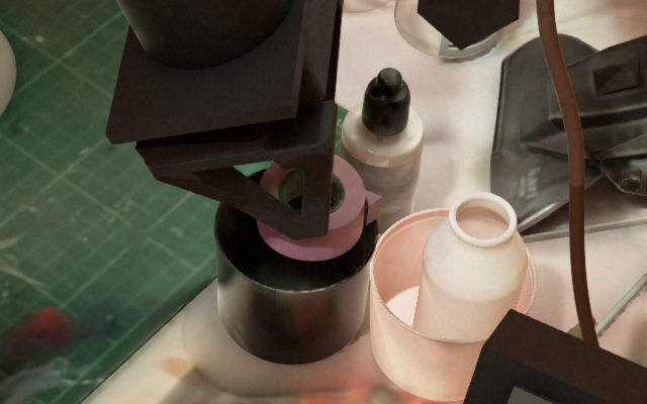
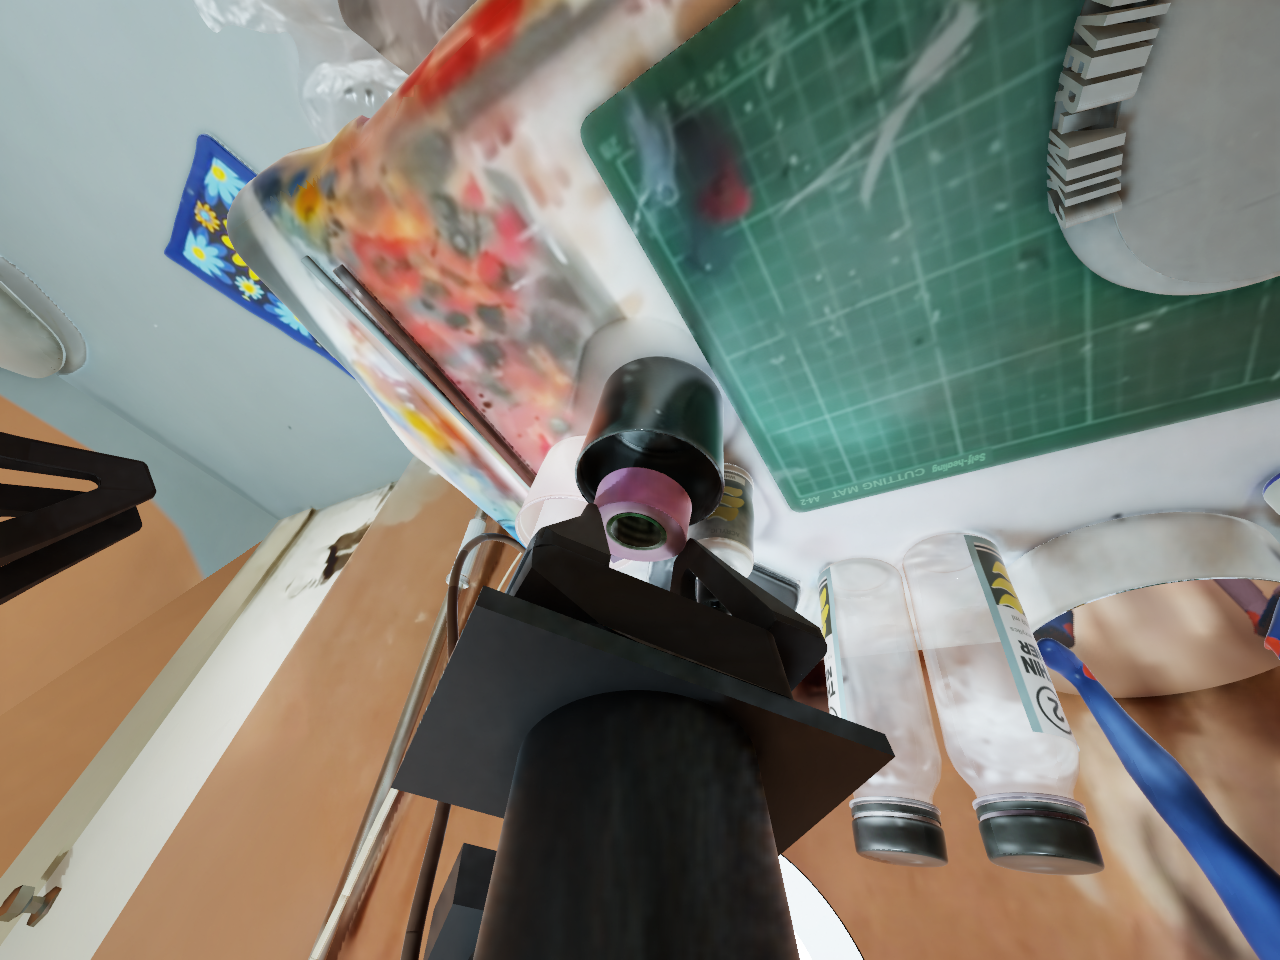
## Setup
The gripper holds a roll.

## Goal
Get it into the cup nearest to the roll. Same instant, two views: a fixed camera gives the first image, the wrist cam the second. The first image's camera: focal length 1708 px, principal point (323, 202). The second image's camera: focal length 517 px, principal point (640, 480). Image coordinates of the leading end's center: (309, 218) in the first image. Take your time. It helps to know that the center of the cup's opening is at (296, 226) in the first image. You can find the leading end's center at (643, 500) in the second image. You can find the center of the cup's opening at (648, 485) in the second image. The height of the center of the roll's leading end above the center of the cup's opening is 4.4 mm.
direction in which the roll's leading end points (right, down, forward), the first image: [-0.07, 0.61, 0.79]
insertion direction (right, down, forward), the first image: [-0.05, 0.63, 0.77]
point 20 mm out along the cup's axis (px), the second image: (641, 521)
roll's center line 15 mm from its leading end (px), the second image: (637, 528)
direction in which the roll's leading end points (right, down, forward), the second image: [0.17, -0.74, 0.66]
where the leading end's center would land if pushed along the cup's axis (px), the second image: (645, 492)
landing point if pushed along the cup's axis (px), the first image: (309, 225)

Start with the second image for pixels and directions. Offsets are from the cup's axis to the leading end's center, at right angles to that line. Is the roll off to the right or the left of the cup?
It's off to the left.

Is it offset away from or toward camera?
Away

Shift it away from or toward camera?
Toward

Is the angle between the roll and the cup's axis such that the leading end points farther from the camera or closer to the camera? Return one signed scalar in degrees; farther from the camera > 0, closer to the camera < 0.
-1

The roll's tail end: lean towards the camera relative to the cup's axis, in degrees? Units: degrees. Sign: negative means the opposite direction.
-1

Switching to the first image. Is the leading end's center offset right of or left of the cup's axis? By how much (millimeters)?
right, 5.1 mm

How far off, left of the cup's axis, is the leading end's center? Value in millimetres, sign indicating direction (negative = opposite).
-5.1
